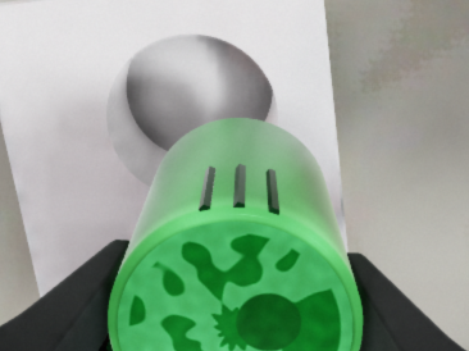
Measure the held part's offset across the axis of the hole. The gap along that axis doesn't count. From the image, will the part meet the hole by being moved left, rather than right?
Yes
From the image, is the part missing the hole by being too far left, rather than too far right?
No
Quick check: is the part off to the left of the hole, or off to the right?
It's off to the right.
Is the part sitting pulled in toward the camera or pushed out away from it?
Pushed out away from the camera, 10.6 mm.
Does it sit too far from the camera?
Yes.
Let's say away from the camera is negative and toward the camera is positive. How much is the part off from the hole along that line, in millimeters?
-10.6 mm
